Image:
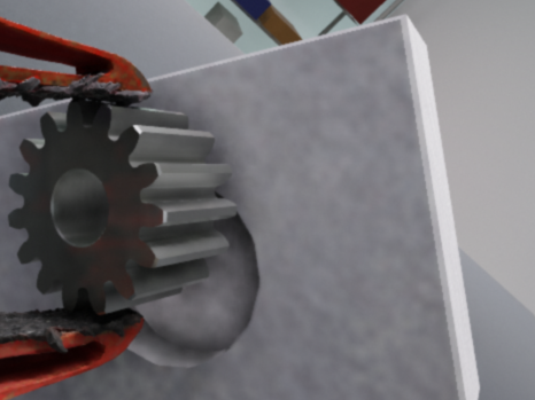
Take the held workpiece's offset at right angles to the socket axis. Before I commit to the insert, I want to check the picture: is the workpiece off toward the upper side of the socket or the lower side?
It's off toward the upper side in the picture.

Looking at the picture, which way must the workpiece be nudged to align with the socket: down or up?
Down

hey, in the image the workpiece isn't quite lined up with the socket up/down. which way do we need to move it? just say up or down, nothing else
down

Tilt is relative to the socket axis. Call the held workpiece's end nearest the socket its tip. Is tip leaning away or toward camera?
toward
